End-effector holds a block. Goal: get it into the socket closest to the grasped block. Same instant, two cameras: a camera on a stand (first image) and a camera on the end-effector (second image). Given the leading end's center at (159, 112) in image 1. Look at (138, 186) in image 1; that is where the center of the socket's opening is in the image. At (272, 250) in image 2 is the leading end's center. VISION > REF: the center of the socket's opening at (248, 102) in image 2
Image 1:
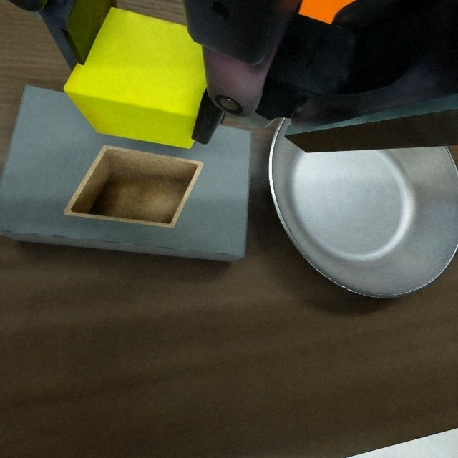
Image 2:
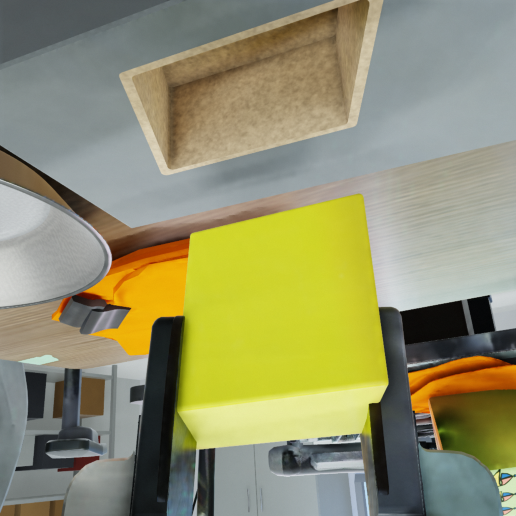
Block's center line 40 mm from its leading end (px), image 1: (155, 63)
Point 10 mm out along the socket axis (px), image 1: (137, 178)
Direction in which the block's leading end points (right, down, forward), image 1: [-0.20, -0.03, 0.98]
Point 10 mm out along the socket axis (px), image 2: (251, 145)
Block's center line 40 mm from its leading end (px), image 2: (275, 422)
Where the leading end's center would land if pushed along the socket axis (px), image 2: (266, 171)
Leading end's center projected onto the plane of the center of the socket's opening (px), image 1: (158, 136)
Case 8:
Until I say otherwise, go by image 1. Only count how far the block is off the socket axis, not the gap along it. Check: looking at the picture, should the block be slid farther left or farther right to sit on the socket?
Farther left
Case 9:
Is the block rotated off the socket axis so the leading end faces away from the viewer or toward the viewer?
Away
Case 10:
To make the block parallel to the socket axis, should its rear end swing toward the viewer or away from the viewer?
Away
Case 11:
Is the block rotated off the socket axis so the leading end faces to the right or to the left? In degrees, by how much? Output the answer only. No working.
Right, 3 deg
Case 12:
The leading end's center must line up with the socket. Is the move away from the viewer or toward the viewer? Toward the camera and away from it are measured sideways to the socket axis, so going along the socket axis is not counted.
Toward
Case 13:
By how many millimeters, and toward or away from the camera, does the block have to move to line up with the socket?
25.9 mm toward the camera.
